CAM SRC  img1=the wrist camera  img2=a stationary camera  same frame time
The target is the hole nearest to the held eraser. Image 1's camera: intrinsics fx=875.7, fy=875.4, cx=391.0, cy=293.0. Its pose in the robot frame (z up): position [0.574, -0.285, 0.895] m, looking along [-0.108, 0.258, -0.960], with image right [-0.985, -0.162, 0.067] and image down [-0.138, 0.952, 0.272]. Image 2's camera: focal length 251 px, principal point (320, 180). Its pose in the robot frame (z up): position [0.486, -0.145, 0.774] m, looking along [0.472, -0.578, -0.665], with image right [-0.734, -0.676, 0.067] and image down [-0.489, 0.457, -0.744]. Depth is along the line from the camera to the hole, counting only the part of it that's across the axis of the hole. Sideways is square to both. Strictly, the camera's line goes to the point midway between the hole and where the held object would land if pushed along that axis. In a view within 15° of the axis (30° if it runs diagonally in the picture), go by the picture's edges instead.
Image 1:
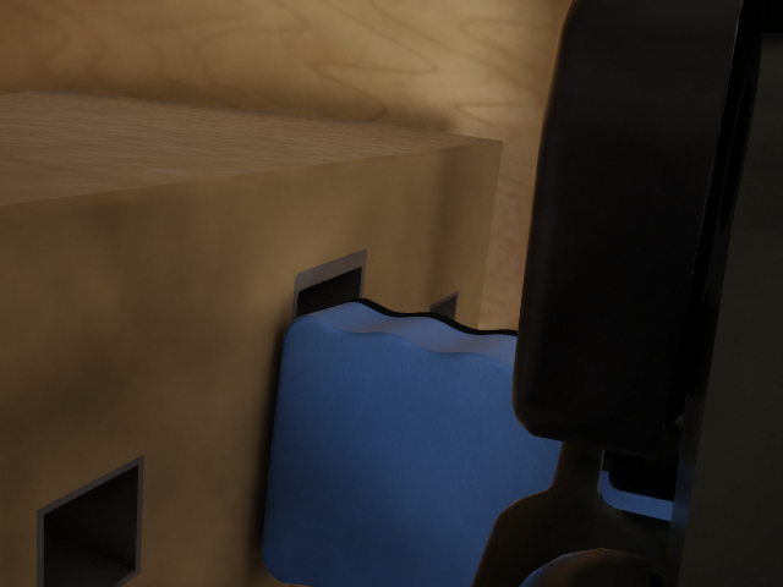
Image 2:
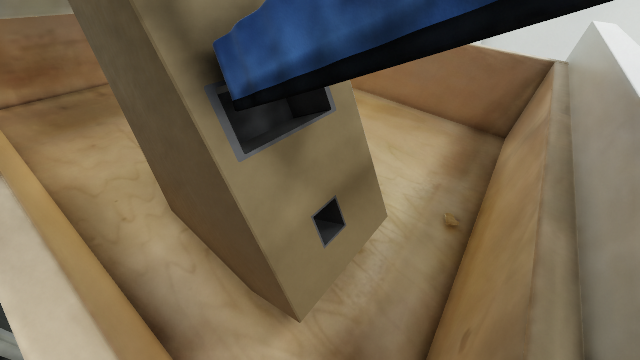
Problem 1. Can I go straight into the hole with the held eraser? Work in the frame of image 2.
Not yet. Twist the held eraser 5° counterclockwise, as seen from its back end. Move the held eraser 12.1 mm down in the image. Then guide it straight in.
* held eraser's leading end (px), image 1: (298, 430)
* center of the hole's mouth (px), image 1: (320, 406)
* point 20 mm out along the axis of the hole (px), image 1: (408, 432)
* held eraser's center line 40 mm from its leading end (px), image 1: (494, 486)
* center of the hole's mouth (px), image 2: (283, 101)
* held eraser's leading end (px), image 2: (275, 71)
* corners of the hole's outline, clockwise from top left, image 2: (213, 88), (315, 58), (331, 109), (244, 154)
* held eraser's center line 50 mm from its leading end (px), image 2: (384, 23)
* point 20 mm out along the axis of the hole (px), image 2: (315, 90)
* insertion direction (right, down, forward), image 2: [-0.70, -0.03, 0.71]
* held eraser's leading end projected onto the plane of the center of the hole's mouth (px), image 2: (272, 72)
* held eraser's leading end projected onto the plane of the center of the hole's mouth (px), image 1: (289, 427)
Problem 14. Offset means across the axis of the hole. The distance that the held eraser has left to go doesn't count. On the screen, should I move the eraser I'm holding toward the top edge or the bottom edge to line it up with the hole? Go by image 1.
top
